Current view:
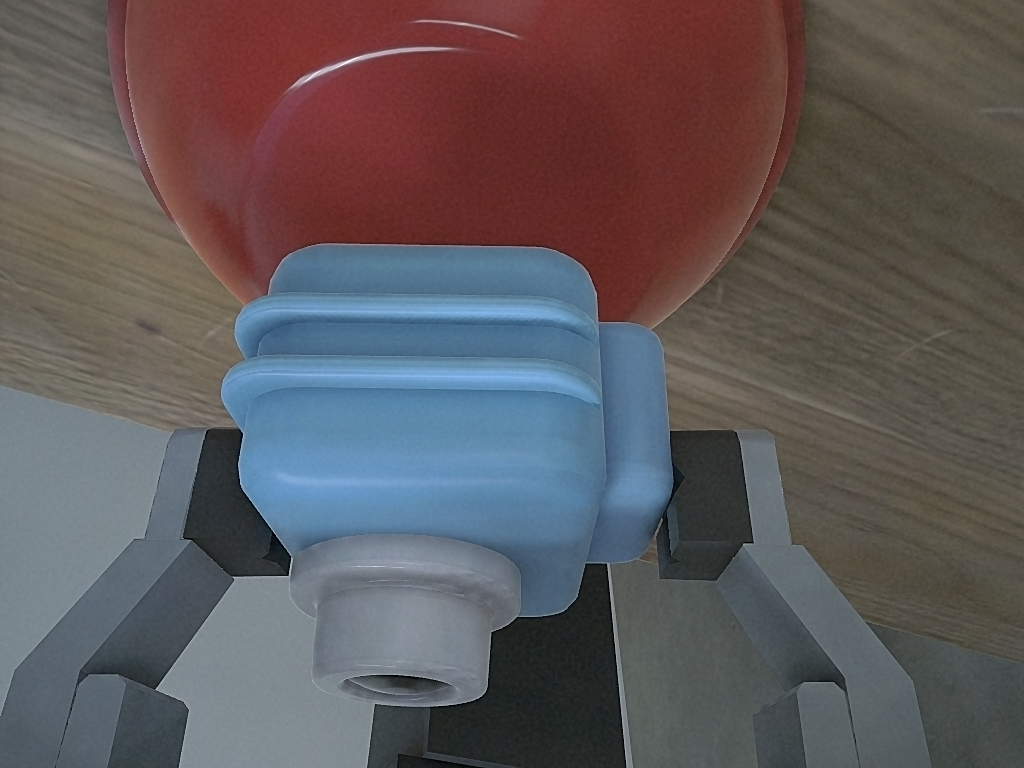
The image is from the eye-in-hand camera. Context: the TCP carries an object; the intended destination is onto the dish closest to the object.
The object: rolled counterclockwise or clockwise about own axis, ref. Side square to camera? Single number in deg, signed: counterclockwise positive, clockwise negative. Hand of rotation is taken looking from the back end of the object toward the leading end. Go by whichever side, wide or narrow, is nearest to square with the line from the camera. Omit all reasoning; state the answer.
6
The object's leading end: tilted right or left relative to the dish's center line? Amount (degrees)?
left, 1°
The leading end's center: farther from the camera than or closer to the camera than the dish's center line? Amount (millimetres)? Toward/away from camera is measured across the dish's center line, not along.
closer, 8.0 mm
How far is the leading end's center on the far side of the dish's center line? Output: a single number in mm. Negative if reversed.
-8.0
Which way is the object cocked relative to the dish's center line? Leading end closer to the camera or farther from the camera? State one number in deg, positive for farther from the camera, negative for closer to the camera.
-15
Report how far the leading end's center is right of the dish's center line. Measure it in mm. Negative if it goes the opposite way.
1.3
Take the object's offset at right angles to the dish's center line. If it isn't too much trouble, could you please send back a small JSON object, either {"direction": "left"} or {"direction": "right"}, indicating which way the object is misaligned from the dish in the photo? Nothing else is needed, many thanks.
{"direction": "right"}
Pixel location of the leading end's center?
(447, 354)
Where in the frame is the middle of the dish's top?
(449, 243)
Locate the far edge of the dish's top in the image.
(437, 391)
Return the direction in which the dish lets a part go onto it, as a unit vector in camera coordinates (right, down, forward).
[0.00, -0.71, 0.71]
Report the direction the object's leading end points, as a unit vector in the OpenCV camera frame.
[0.01, -0.86, 0.50]
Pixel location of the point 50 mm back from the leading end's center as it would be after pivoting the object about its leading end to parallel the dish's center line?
(423, 635)
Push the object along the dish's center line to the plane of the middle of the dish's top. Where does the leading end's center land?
(458, 211)
